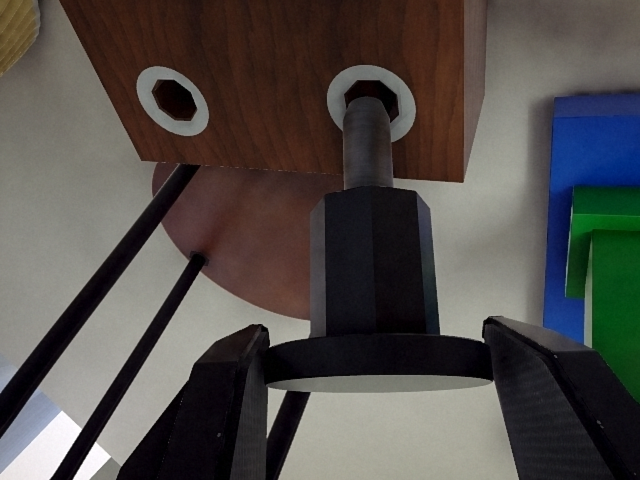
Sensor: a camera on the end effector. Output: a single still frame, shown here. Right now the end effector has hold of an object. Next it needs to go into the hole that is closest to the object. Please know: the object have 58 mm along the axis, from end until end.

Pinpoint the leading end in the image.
(365, 105)

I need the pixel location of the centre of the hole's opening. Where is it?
(370, 106)

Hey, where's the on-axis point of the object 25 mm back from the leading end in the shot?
(369, 213)

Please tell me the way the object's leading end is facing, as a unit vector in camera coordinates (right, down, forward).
[-0.01, -0.94, 0.33]

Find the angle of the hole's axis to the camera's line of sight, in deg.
36°

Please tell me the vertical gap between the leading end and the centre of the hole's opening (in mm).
2 mm

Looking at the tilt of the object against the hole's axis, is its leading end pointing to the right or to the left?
Left

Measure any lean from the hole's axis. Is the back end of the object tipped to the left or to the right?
right

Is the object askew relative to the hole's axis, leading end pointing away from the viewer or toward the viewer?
Toward

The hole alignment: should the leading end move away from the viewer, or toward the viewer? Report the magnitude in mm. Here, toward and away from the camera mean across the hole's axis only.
Away, 2 mm

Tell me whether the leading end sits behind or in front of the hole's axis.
In front
